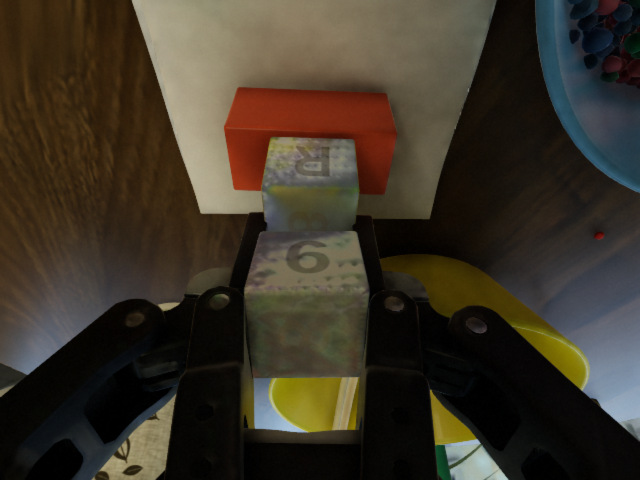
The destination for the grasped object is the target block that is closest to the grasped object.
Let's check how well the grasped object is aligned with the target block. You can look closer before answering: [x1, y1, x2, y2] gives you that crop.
[200, 100, 460, 360]
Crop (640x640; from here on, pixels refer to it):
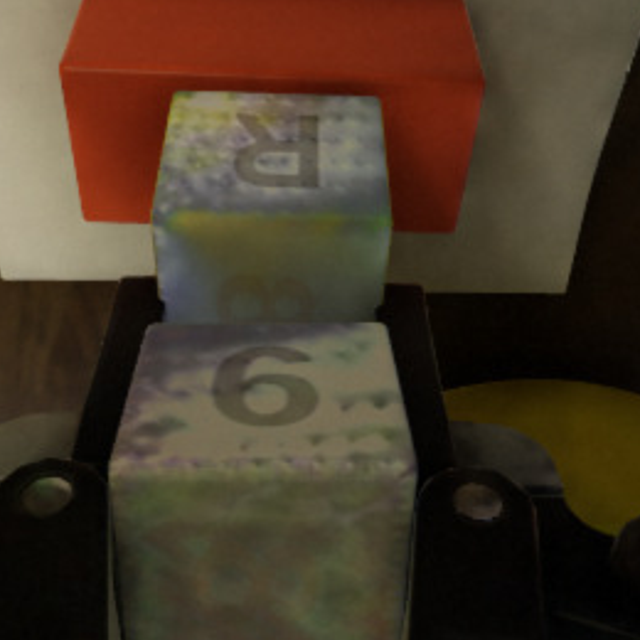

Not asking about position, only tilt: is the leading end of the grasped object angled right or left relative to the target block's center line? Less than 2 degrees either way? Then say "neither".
neither

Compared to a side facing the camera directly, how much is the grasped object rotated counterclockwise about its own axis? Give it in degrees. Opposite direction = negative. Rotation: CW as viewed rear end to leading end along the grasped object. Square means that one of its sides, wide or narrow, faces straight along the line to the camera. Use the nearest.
1

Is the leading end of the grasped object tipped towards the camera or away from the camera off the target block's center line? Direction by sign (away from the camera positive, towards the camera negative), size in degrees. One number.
17

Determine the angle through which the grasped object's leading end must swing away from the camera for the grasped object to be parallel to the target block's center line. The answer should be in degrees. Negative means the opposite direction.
-17

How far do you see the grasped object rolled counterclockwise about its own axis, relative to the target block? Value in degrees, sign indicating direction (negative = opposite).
1

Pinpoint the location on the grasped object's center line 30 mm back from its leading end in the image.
(263, 583)

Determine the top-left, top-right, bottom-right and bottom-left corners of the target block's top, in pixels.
(148, 215), (395, 221), (373, 384), (165, 379)

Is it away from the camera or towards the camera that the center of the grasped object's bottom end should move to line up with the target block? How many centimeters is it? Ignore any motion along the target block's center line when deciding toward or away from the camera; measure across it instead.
Towards, 0.94 cm

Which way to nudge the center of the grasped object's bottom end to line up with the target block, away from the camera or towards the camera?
Towards

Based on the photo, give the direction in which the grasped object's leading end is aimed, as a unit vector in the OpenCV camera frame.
[-0.01, -0.48, 0.88]

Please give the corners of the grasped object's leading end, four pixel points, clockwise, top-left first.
(145, 318), (387, 319), (374, 511), (159, 511)

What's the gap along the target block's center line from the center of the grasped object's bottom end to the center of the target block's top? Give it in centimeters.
1.15 cm

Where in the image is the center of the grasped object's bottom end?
(267, 420)

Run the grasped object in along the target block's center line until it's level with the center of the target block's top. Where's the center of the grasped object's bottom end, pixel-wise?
(269, 356)
